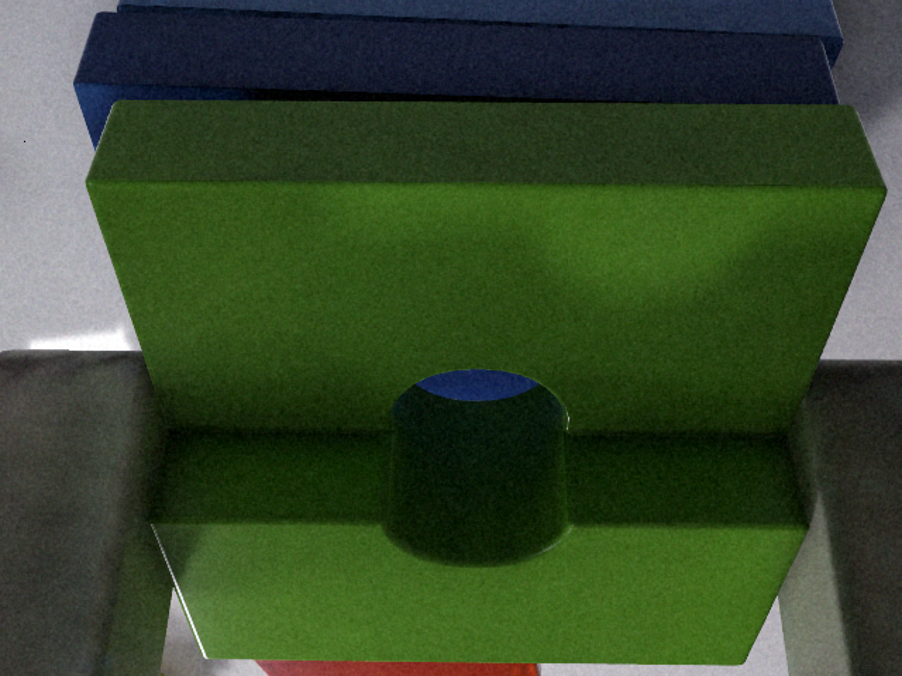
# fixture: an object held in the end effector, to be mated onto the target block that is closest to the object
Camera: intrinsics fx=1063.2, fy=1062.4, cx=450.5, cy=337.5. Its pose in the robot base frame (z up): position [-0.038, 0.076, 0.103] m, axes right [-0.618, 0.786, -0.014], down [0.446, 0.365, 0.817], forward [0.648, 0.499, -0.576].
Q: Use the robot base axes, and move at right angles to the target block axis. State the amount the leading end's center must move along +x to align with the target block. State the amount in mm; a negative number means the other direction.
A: 10.8

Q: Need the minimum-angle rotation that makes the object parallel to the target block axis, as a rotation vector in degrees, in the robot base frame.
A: [-4, 5, 0]

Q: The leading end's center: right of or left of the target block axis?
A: right

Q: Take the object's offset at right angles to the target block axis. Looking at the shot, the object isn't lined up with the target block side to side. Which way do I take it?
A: Left

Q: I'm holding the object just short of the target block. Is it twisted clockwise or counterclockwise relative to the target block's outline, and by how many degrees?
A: Counterclockwise, 2 degrees.

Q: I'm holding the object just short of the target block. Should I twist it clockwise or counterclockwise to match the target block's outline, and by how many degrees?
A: Clockwise, 2 degrees.

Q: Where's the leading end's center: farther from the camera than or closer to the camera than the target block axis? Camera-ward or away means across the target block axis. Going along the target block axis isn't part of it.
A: closer

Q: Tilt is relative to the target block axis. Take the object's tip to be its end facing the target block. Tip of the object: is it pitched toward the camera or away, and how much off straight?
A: Away, 6°

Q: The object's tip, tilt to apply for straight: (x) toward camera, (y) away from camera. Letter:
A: x

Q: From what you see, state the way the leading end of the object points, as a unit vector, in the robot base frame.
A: [0.08, 0.06, -0.99]

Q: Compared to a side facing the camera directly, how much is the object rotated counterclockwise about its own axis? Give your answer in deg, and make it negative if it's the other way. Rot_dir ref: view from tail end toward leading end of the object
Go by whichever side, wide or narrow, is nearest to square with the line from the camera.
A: -1

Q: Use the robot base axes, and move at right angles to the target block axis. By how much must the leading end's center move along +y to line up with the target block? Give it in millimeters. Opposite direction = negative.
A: 4.6

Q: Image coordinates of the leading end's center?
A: (476, 347)

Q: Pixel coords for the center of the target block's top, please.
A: (448, 324)

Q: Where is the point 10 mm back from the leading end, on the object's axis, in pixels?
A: (477, 428)

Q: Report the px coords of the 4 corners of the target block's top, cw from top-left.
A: (64, 79), (851, 106), (684, 475), (194, 461)

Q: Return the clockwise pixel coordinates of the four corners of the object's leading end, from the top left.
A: (109, 98), (859, 103), (716, 510), (229, 505)

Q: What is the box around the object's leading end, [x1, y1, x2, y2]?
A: [109, 98, 859, 510]

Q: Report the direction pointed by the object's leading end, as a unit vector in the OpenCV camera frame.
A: [0.01, -0.75, 0.66]

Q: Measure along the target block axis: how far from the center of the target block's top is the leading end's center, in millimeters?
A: 11.1 mm

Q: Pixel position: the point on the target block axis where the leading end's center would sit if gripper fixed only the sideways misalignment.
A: (446, 406)

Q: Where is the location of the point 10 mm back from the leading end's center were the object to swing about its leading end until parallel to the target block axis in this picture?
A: (476, 434)

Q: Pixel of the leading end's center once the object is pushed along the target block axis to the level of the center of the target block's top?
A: (476, 262)
